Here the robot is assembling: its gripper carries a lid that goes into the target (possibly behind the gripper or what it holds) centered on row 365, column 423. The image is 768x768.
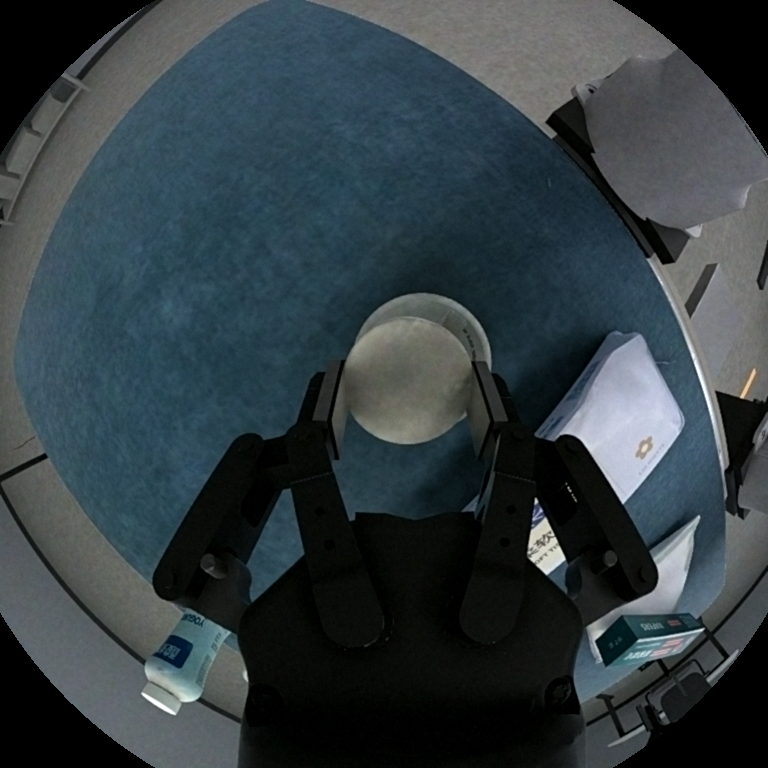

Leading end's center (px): (406, 373)
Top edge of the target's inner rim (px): (423, 298)
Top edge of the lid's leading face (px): (407, 316)
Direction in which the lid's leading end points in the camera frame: [0.03, -0.29, 0.96]
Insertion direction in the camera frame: [0.04, -0.18, 0.98]
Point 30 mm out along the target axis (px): (429, 373)
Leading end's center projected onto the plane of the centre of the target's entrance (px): (405, 369)
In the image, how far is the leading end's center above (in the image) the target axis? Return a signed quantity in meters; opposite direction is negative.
-0.0022
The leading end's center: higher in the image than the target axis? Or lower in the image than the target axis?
Lower
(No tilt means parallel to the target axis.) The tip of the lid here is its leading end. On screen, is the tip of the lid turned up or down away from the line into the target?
up
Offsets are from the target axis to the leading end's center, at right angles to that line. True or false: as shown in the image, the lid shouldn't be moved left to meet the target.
True
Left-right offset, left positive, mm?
8.8 mm
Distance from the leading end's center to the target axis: 0.0091 m
